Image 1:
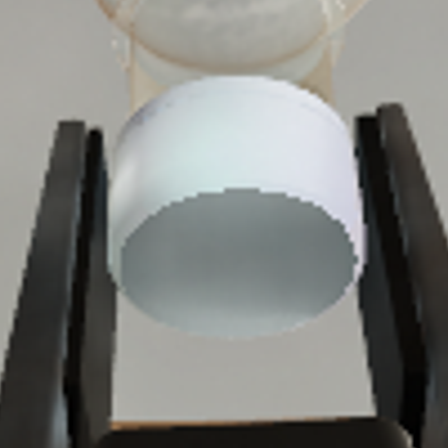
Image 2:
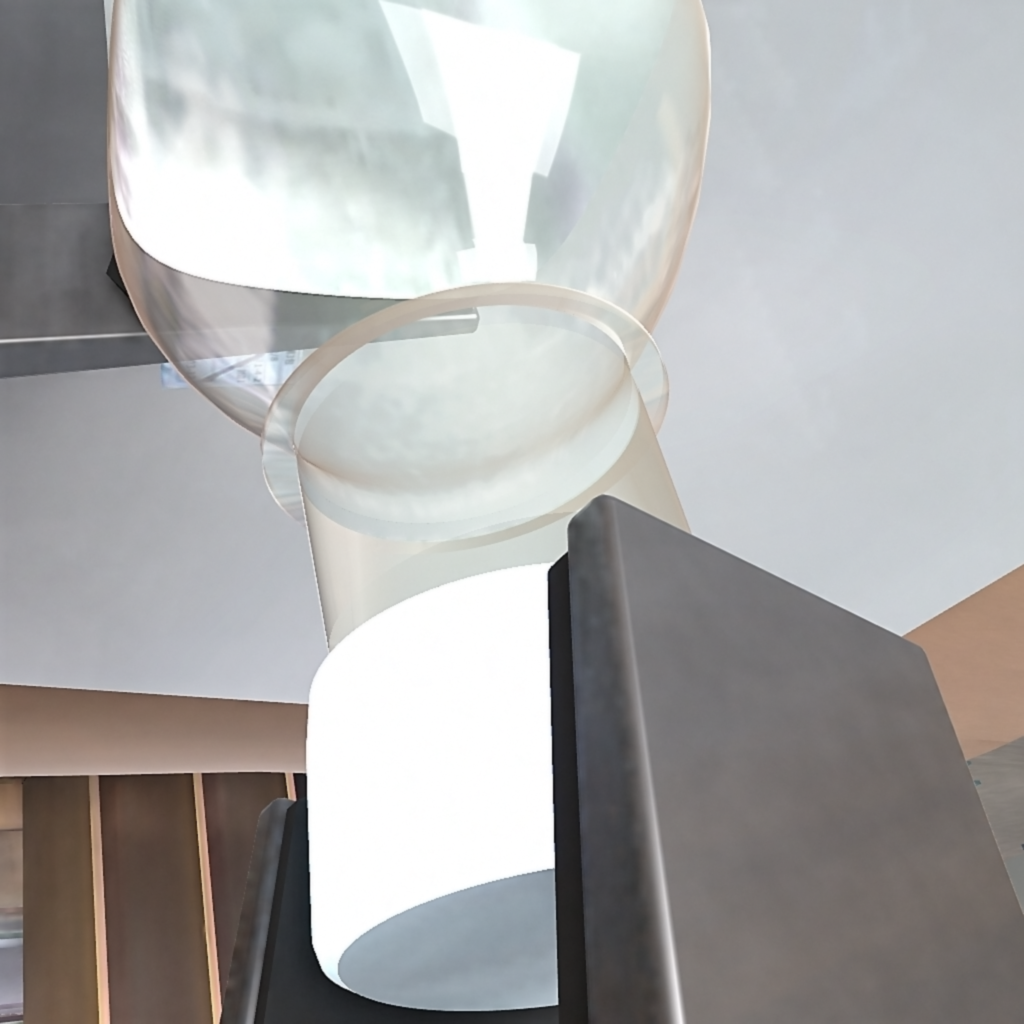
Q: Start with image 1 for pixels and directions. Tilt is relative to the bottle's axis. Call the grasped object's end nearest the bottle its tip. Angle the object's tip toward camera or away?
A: toward
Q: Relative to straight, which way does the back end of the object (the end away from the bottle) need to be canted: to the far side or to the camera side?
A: Far side
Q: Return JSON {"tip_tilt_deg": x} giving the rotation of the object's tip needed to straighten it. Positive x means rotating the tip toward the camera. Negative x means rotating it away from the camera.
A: {"tip_tilt_deg": 8}
